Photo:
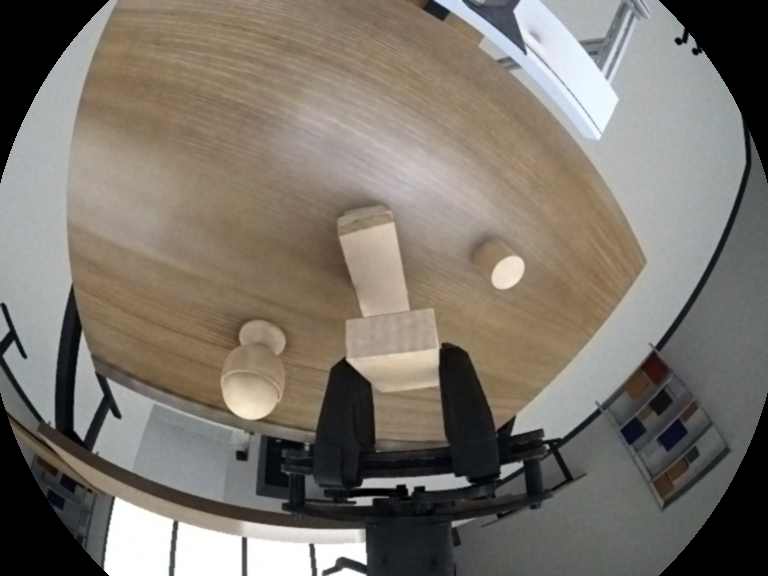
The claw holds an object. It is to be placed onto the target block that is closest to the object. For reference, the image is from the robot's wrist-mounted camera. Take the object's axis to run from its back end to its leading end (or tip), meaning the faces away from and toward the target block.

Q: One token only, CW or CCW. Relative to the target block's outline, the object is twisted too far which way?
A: CCW
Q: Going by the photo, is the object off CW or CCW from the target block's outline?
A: It's off 3° CCW.
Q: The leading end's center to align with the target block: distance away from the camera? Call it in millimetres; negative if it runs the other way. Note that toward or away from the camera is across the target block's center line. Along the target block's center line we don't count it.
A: -5
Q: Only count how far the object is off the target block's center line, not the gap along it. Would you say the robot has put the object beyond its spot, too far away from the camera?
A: Yes
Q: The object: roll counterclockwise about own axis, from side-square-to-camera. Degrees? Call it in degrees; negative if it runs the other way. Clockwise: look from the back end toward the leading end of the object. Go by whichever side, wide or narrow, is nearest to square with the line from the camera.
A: 6
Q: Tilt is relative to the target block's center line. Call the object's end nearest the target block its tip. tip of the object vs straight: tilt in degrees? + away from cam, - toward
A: -23°
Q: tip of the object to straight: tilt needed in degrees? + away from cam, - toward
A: +23°
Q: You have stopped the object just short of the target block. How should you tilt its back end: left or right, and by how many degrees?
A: Right, 11°
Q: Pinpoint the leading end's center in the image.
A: [400, 343]
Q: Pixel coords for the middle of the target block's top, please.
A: [377, 277]
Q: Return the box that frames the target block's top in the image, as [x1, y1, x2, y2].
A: [337, 222, 410, 323]
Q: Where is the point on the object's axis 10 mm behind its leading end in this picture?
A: [402, 366]
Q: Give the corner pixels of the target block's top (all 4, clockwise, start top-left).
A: [337, 235], [395, 222], [410, 311], [363, 323]
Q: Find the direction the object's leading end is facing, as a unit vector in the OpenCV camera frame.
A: [-0.06, -0.84, 0.53]
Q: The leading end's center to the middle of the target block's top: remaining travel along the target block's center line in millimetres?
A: 49 mm
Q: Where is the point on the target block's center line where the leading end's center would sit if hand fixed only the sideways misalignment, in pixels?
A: [394, 336]
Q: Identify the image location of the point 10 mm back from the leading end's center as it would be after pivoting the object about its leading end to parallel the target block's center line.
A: [405, 360]
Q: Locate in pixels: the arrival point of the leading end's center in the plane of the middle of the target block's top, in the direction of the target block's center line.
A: [382, 284]
